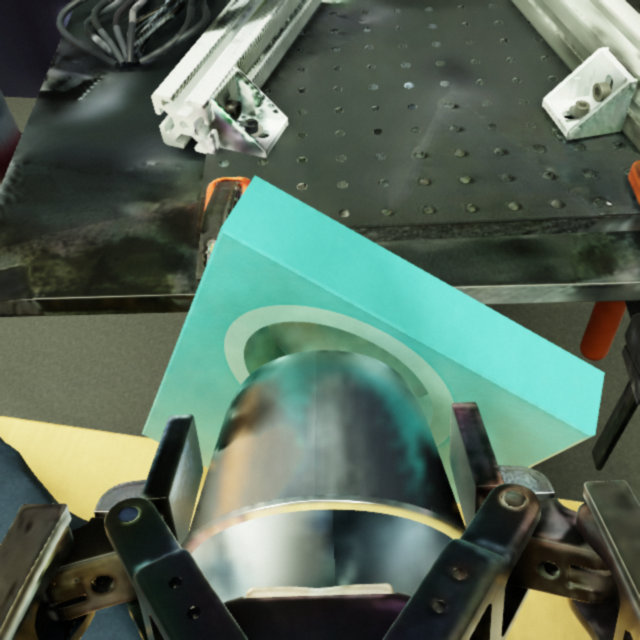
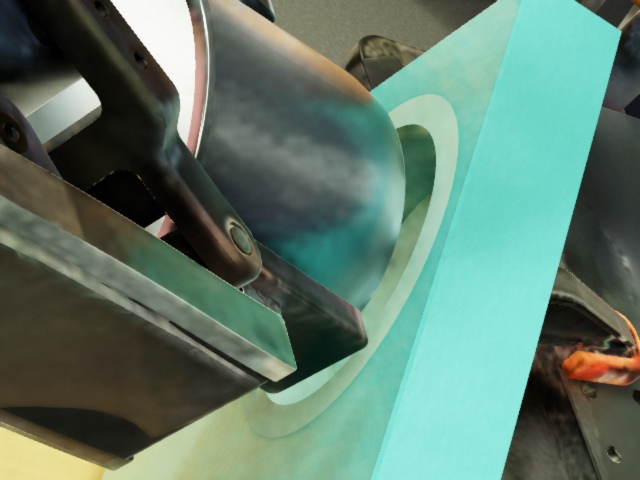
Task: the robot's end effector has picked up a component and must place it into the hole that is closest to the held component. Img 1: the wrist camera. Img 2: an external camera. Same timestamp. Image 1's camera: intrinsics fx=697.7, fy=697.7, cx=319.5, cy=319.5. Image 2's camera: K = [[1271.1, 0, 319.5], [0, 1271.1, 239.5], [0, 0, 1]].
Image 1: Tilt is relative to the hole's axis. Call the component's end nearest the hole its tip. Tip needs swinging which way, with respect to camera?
Toward the camera.

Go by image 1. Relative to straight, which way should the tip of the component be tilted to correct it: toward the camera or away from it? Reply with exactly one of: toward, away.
toward

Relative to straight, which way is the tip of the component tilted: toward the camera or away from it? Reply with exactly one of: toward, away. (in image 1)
away

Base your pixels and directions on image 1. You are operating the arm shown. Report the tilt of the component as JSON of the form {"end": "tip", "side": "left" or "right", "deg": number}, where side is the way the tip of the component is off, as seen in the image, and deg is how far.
{"end": "tip", "side": "left", "deg": 19.5}

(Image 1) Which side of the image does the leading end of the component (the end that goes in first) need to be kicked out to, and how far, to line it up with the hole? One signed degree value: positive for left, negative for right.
-19.5°

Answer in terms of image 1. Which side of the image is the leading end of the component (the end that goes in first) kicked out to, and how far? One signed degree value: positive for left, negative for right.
19.5°

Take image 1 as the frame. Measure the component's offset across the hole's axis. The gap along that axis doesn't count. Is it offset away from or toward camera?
Toward
